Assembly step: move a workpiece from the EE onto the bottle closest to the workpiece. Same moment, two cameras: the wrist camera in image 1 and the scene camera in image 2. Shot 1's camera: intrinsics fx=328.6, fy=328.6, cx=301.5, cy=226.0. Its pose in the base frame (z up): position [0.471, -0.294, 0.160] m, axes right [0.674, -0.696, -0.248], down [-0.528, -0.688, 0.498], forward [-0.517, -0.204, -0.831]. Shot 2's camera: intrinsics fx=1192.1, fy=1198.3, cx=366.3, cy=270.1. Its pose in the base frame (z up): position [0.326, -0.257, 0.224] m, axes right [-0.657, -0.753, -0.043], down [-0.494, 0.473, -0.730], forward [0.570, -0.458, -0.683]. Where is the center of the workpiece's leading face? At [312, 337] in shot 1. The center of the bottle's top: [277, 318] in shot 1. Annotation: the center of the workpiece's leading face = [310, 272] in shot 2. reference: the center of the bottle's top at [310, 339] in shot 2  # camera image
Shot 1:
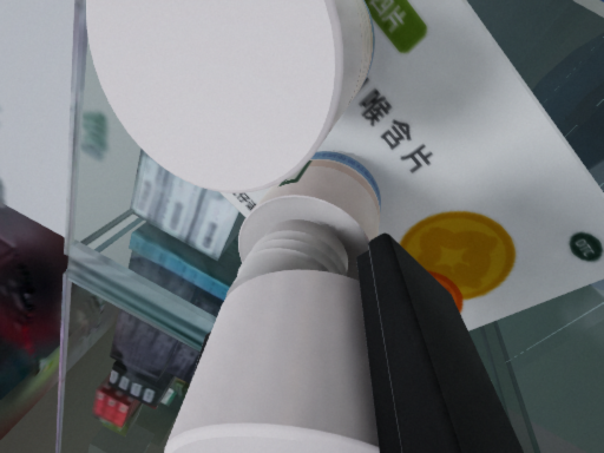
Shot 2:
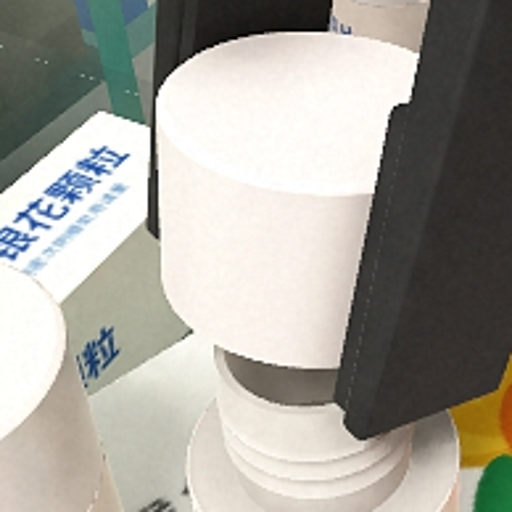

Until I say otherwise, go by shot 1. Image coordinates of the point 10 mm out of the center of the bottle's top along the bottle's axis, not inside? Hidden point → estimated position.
[262, 354]
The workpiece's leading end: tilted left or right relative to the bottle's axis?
Left
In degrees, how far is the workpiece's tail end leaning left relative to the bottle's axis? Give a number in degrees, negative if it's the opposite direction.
-9
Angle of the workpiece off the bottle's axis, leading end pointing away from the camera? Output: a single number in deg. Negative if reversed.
-4
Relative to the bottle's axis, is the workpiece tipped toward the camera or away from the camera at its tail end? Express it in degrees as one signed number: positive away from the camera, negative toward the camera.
4
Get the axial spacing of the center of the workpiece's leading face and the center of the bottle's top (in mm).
3.8 mm
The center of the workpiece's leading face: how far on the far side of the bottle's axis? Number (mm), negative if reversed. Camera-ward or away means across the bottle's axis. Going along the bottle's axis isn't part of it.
-2.9
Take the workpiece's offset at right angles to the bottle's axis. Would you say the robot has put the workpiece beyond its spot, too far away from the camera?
No
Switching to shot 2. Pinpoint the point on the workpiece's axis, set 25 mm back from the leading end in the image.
[320, 111]
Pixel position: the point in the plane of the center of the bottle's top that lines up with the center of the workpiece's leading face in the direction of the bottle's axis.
[312, 292]
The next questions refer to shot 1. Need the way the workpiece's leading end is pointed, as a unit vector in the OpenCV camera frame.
[0.12, -0.60, 0.79]
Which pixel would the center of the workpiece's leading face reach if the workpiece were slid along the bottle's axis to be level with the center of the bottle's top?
[316, 324]
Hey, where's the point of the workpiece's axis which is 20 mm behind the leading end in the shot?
[300, 442]
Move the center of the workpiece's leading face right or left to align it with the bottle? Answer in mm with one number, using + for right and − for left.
-8.5
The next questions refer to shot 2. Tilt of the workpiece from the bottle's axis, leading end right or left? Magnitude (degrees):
Left, 7 degrees
